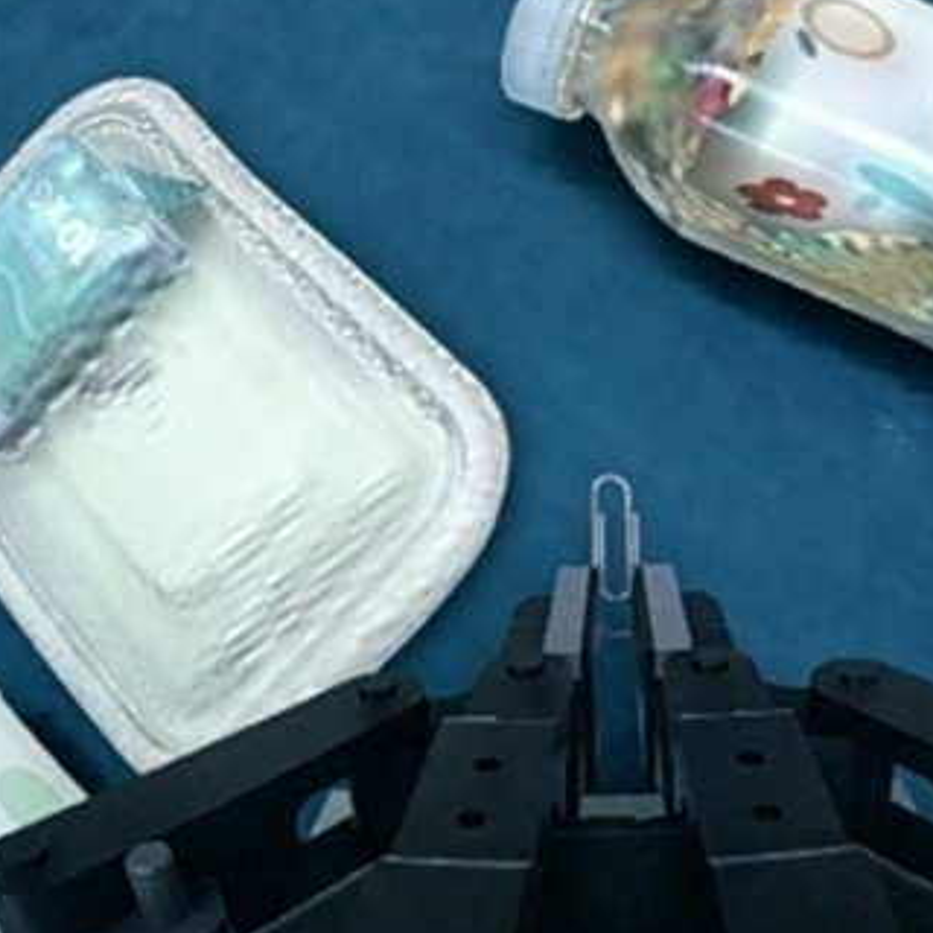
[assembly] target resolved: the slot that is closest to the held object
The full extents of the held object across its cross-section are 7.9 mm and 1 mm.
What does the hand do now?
Swing the held object's tail end 12° toward the viewer, pivoting on its leading end. Move the held object 2.1 mm to the left and 7.8 mm toward the viewer. Then slide it straight in.

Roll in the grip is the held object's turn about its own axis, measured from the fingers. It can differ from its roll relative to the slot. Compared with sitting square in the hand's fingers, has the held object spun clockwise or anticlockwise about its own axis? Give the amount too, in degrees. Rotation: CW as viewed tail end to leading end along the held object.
Unclear from this view: probably between 18° clockwise and 11° anticlockwise. I'd look again from closer, or from another side.

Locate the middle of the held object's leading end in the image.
[617, 638]

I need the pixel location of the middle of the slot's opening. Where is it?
[609, 819]

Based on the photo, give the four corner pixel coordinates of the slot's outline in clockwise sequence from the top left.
[584, 815], [635, 814], [635, 822], [583, 823]

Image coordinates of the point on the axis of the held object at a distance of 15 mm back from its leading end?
[615, 553]

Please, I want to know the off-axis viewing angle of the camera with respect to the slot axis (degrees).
56°

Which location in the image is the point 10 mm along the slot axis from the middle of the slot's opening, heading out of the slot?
[608, 773]

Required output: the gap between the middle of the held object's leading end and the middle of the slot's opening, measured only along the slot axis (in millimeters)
32.8 mm

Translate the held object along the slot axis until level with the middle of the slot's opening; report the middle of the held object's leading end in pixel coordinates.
[620, 796]
